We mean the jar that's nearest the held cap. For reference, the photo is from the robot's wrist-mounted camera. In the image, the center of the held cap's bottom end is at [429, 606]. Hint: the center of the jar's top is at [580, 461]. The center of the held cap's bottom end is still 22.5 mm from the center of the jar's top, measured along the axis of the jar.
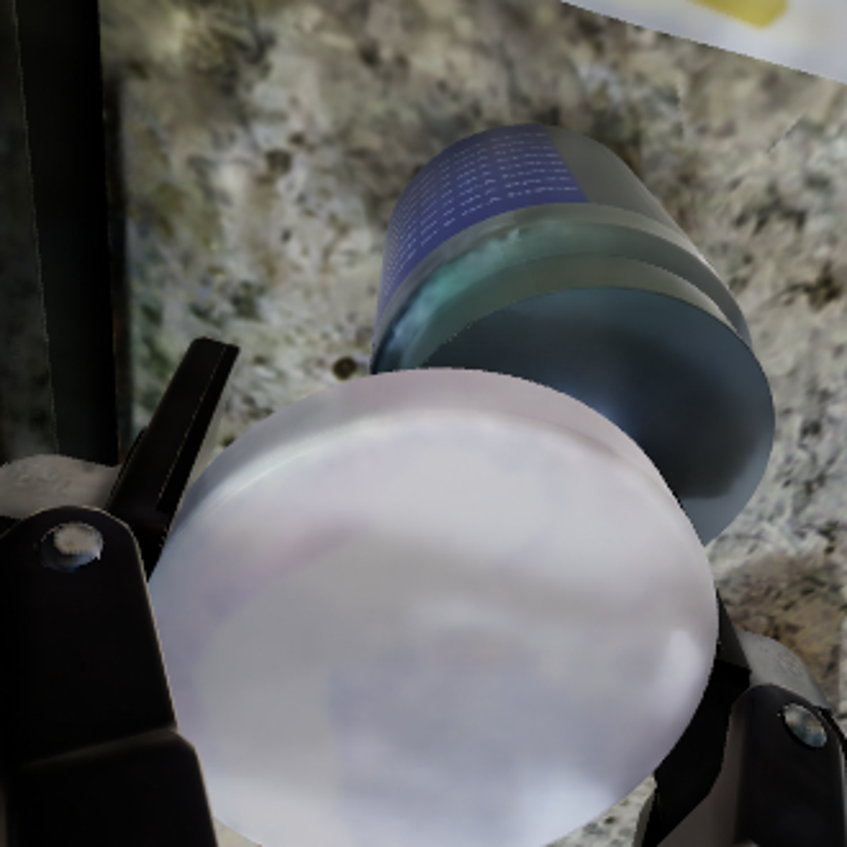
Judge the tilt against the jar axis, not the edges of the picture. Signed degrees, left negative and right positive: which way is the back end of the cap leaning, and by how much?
+5°
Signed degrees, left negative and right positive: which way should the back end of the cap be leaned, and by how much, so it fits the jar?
-5°
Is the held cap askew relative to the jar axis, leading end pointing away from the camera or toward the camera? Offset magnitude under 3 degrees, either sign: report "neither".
away
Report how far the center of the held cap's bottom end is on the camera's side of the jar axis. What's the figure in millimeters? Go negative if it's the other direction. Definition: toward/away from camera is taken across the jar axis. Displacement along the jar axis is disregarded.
-1.2
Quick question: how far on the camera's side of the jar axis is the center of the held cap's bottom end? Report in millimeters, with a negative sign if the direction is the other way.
-1.2
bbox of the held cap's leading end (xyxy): [154, 365, 684, 799]
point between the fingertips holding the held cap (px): [431, 434]
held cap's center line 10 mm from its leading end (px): [434, 666]
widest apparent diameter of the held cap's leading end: 536 px
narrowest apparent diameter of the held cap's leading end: 428 px
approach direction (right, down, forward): [-0.05, -0.48, 0.88]
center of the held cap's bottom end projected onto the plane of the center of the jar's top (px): [428, 487]
